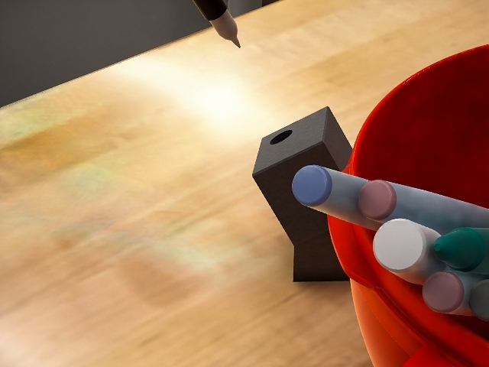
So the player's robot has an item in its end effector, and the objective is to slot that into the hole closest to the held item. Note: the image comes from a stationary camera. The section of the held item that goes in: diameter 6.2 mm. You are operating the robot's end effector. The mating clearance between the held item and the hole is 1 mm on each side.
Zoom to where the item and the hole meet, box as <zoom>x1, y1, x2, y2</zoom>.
<zoom>170, 0, 370, 200</zoom>
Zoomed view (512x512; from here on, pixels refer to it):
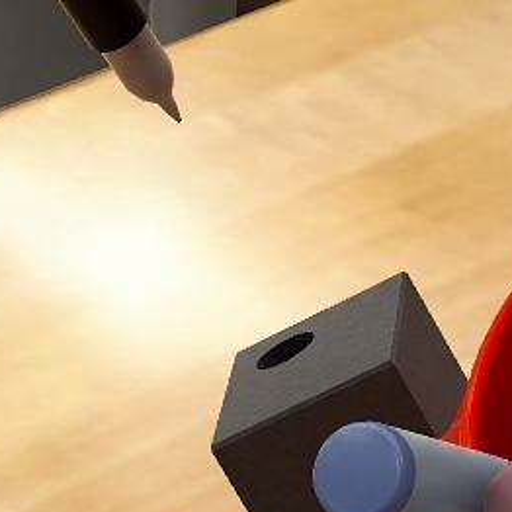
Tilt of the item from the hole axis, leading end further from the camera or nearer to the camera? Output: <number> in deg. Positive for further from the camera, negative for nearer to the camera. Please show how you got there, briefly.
If it were straight, the item would be seen about 78° from end-on
It's seen about 56° from end-on
Its tail end leans 78 - 56 = 22° nearer to the camera, so its leading end points further from the camera
Final answer: 22
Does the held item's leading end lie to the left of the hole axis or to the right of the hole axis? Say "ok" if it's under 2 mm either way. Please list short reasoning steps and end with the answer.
Leading end at (179, 121), hole at (285, 350)
Gap along the axis ≈ 31.7 mm
Pushed straight in, it lands at (311, 347)
Its miss has a component of 24.4 px to the right
Scale that way ≈ 8.38 px/mm
Offset = 24.4 / 8.38 = 2.9 mm
Final answer: right
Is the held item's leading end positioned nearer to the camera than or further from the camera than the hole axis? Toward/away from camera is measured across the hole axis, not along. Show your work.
Leading end at (179, 121), hole at (285, 350)
Gap along the axis ≈ 31.7 mm
Pushed straight in, it lands at (311, 347)
Its miss has a component of 10.9 px nearer to the camera
Scale that way ≈ 2.39 px/mm
Offset = 10.9 / 2.39 = 4.6 mm
Final answer: nearer
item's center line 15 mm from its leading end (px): (117, 29)
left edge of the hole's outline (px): (255, 367)
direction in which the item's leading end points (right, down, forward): [0.46, 0.62, 0.64]
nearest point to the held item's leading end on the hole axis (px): (154, 126)
